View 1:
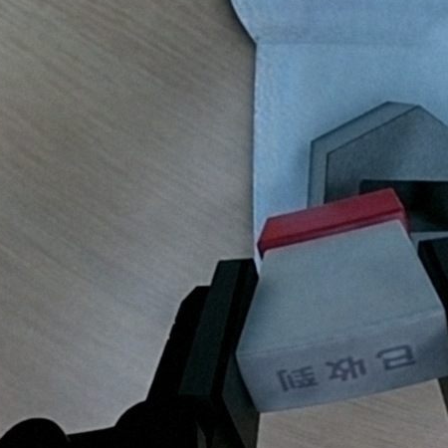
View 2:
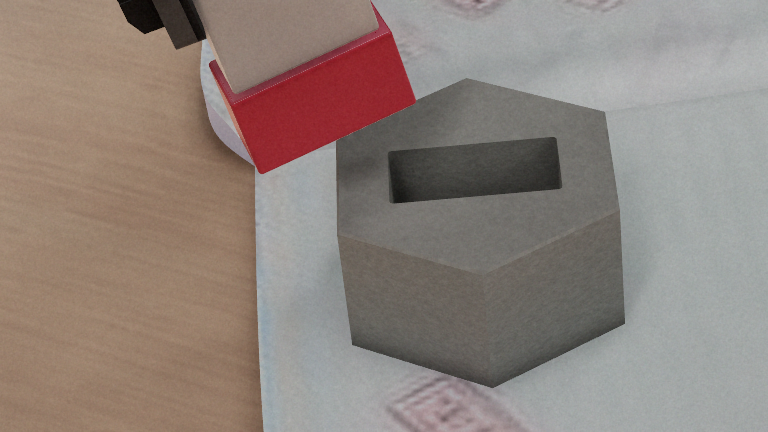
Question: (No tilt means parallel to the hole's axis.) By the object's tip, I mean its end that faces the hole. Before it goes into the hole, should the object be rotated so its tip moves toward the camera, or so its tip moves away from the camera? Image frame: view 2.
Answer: It should be rotated so its tip moves toward the camera.
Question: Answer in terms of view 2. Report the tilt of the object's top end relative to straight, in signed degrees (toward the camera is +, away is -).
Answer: +1.6°
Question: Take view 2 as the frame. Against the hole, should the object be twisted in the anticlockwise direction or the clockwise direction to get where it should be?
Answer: clockwise
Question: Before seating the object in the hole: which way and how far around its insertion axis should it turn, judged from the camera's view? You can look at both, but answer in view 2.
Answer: clockwise 18.2°
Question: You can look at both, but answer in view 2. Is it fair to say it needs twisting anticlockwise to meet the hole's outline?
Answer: No
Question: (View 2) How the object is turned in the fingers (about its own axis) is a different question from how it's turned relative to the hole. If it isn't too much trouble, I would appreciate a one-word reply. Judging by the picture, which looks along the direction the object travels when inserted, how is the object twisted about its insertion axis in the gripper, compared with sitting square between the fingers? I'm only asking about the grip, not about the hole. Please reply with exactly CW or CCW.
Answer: CCW
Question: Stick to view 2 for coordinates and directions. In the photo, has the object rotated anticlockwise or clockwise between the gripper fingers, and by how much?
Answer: It has rotated 8.0° anticlockwise between the fingers.
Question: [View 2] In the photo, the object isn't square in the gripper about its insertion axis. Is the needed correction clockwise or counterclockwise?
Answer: Clockwise
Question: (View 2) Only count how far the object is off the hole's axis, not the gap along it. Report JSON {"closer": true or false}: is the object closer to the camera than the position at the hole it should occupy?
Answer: {"closer": true}
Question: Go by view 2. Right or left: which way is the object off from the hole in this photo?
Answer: It's off to the left.
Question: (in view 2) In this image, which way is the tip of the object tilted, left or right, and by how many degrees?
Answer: Right, 10.9 degrees
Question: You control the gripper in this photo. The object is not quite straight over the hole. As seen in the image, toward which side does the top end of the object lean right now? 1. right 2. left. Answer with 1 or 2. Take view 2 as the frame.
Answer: 2
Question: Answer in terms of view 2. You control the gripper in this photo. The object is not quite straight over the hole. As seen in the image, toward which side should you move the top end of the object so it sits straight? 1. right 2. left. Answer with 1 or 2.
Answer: 1
